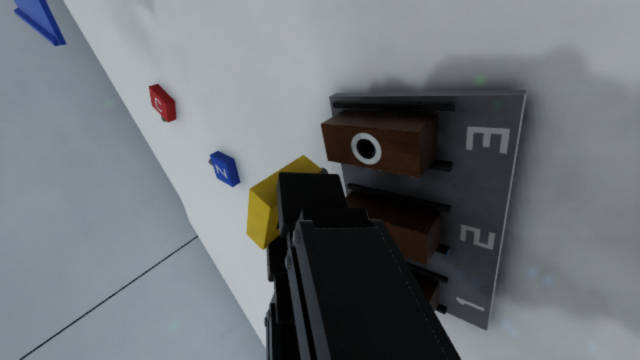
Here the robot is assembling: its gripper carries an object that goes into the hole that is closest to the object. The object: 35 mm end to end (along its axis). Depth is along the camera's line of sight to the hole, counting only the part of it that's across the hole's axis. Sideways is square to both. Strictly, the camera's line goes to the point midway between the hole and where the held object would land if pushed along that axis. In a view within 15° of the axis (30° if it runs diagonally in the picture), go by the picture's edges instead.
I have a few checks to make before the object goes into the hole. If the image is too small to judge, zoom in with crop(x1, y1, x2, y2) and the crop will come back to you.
crop(310, 100, 410, 200)
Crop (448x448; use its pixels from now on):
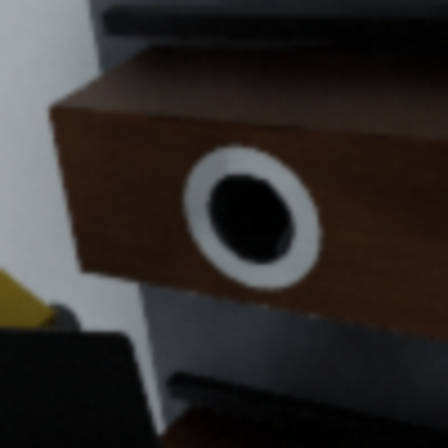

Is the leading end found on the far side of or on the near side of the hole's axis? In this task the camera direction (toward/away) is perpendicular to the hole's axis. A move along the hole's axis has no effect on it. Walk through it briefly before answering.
Leading end at (64, 324), hole at (250, 219)
Gap along the axis ≈ 16.5 mm
Pushed straight in, it lands at (168, 242)
Its miss has a component of 78.5 px to the far side
Scale that way ≈ 7.97 px/mm
Offset = 78.5 / 7.97 = 9.8 mm
=> far side
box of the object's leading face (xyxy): [41, 297, 87, 349]
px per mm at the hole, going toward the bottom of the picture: 11.1
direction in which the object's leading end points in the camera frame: [0.63, -0.47, 0.62]
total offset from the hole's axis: 10.3 mm
